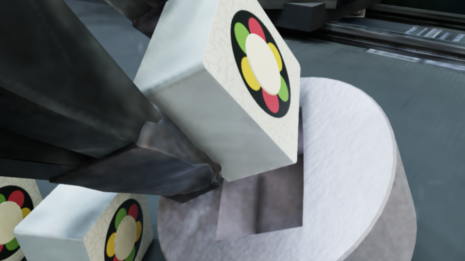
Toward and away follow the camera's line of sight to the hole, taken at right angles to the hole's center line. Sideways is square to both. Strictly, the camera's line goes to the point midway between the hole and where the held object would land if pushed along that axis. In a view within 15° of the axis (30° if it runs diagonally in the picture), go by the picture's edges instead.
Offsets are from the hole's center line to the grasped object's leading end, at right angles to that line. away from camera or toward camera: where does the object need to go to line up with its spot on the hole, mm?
toward camera, 10 mm

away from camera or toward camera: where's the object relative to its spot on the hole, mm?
away from camera, 10 mm

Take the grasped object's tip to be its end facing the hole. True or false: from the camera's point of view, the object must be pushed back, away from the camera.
False

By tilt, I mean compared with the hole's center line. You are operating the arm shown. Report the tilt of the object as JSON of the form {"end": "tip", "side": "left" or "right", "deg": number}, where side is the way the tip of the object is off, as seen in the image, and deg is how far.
{"end": "tip", "side": "right", "deg": 6.4}

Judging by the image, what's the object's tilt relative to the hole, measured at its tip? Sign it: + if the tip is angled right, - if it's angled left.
6.4°

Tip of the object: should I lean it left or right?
Left.

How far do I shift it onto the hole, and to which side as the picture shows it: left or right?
9 mm to the left

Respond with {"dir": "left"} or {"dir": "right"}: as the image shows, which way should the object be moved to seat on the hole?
{"dir": "left"}

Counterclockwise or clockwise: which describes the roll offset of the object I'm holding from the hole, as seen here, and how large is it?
Clockwise, 2.5°.
